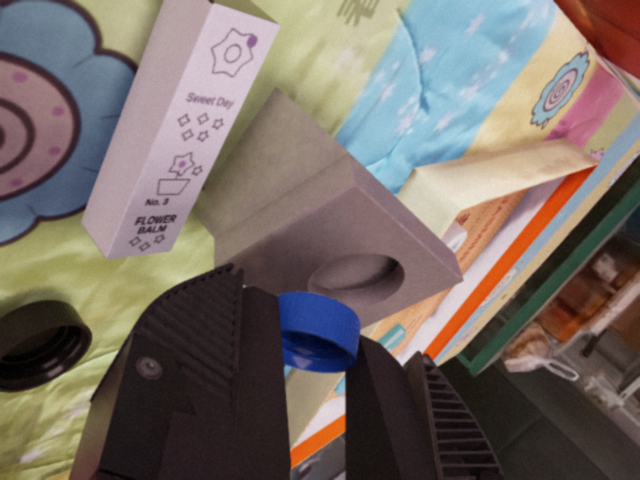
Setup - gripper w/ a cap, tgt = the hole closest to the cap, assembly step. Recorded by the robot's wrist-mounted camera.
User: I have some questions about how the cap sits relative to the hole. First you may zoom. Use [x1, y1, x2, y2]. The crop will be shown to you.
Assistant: [170, 150, 450, 430]
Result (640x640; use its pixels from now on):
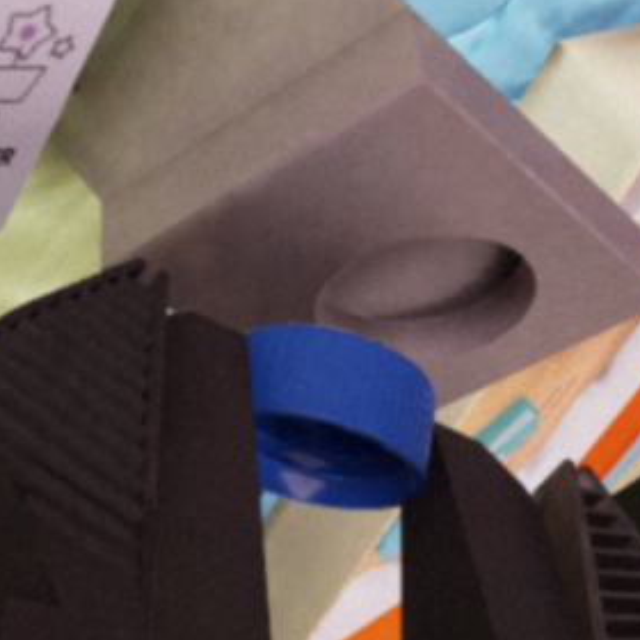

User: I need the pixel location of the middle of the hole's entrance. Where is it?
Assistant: [425, 303]

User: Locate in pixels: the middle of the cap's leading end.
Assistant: [330, 372]

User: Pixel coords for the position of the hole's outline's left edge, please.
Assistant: [315, 320]

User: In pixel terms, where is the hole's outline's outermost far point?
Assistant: [431, 361]

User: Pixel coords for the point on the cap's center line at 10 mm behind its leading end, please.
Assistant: [315, 437]

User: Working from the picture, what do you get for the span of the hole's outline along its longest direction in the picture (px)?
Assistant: 224

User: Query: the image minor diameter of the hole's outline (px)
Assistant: 124

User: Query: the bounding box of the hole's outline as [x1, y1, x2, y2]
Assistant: [315, 234, 536, 363]

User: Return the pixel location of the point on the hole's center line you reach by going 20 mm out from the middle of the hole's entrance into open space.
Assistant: [447, 419]

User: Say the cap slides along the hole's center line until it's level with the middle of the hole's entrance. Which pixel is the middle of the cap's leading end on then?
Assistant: [322, 305]

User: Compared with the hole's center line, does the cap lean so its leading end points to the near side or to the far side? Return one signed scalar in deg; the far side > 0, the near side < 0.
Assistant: -4

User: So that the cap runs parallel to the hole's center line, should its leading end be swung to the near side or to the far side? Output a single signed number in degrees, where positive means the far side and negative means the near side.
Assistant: 4

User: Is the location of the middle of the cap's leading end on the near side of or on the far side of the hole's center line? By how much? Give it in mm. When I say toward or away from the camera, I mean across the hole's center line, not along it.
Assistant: 3.6 mm to the near side

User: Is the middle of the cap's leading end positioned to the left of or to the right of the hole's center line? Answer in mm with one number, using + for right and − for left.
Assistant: -15.3

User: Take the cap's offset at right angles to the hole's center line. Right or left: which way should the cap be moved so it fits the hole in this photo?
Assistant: right

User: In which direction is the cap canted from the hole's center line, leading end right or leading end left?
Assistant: right

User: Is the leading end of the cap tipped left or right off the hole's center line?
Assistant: right
